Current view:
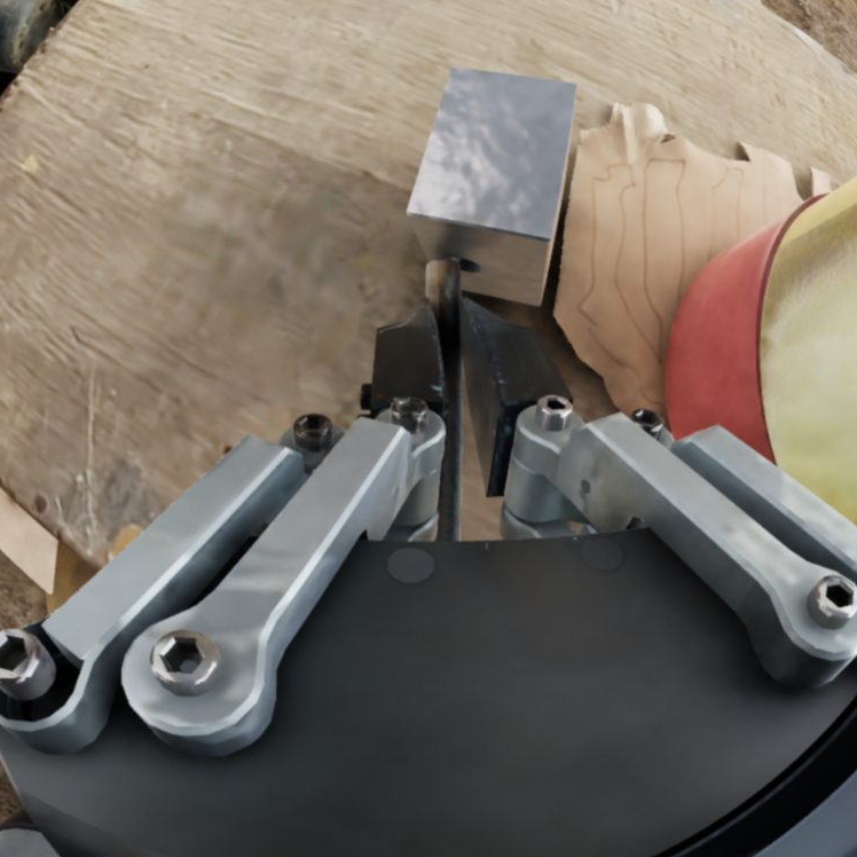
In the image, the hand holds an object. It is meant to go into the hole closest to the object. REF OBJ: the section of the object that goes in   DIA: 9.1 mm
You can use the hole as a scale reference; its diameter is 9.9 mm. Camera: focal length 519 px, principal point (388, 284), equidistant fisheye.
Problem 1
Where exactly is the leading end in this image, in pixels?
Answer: (443, 261)
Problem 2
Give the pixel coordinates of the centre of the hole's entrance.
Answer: (464, 265)
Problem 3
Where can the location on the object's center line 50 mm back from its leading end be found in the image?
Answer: (442, 454)
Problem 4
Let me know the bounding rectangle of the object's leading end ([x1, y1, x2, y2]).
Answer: [426, 255, 459, 266]
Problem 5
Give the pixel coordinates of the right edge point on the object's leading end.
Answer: (459, 261)
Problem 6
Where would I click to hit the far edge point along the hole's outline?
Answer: (462, 270)
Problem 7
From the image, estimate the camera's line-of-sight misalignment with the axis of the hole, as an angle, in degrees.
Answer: 71.7°
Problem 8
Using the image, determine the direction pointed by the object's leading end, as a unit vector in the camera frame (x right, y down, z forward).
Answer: [0.02, -0.97, 0.26]
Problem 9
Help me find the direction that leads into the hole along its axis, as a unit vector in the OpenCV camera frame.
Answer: [0.28, -0.93, 0.24]
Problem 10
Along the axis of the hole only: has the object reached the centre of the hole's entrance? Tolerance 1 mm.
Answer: Yes
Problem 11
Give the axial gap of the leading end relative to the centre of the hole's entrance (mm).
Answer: 1 mm
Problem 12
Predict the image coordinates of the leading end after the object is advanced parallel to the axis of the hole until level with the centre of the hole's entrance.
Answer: (444, 258)
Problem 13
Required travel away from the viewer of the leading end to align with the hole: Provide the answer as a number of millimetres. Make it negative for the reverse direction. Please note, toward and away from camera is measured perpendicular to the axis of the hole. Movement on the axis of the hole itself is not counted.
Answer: 1
